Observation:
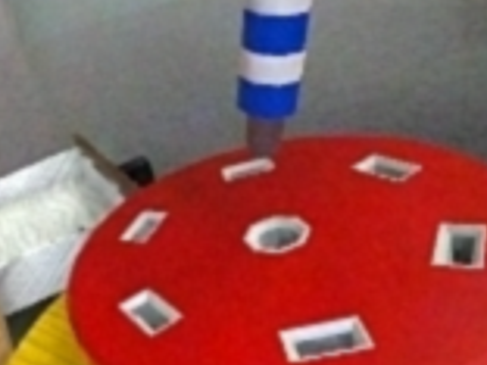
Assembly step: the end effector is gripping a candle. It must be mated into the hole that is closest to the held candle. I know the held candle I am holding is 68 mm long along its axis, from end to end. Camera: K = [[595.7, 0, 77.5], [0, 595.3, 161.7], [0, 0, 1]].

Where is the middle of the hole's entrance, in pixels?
[276, 233]

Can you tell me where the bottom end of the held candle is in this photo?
[262, 152]

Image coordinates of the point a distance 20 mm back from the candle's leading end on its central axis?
[270, 68]

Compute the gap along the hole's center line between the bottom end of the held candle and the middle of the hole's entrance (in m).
0.0199

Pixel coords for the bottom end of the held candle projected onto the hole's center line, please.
[259, 158]

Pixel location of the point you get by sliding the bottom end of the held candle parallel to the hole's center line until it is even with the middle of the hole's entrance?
[278, 227]

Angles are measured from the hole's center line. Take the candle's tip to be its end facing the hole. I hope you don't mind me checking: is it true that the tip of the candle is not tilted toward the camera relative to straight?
Yes

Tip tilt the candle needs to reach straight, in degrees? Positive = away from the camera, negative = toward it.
-5°

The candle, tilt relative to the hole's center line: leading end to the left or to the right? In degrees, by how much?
15 deg left

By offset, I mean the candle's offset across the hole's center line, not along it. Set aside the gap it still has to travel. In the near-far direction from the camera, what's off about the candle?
It's too far from the camera.

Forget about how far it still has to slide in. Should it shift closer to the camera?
Yes

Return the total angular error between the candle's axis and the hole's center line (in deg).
16
